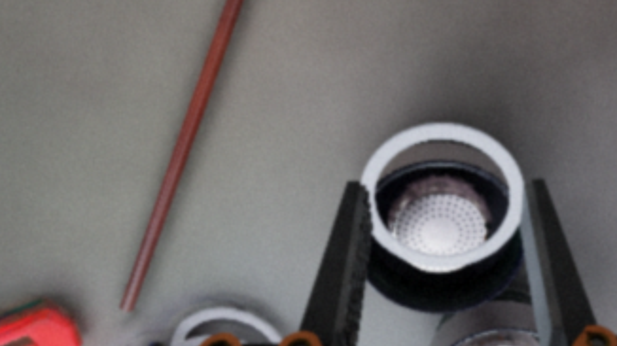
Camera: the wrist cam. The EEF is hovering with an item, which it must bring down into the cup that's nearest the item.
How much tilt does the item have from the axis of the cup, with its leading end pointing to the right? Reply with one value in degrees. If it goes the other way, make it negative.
1
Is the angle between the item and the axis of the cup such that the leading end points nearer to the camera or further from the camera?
nearer
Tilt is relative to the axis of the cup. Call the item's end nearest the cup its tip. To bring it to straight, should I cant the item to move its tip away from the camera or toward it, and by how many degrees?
Tip away from the camera, 5°
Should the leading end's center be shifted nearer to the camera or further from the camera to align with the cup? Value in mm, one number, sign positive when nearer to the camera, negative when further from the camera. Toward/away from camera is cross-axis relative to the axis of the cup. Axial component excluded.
-20.9
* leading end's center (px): (442, 199)
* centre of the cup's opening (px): (440, 242)
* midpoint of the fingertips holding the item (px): (446, 197)
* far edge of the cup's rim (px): (441, 312)
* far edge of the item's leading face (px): (443, 265)
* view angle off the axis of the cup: 30°
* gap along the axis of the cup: 4.9 mm
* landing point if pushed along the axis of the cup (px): (442, 193)
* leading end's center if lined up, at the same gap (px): (440, 249)
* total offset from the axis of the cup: 20.9 mm
